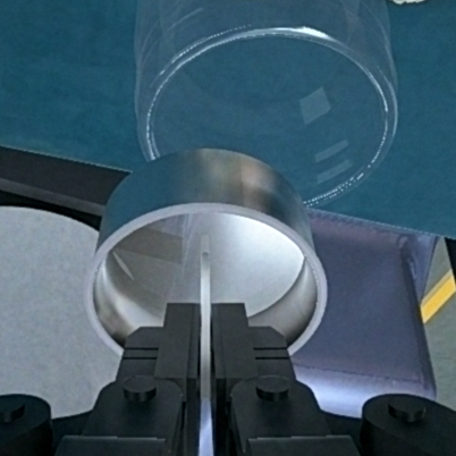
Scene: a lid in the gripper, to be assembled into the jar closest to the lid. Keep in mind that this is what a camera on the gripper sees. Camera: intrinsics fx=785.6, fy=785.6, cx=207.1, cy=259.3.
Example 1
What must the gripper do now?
Tilt the lid's tail end 11° away from the camera, pivoting on its leading end. Move the lid 15 mm right and 9 mm towards the camera. Then guide it straight in.
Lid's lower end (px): x=205, y=235
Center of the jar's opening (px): x=267, y=134
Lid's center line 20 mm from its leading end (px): x=205, y=296
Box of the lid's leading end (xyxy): [101, 148, 308, 309]
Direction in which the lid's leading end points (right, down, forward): [0.00, -0.66, 0.75]
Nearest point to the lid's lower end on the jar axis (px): x=271, y=206
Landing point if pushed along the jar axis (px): x=205, y=164
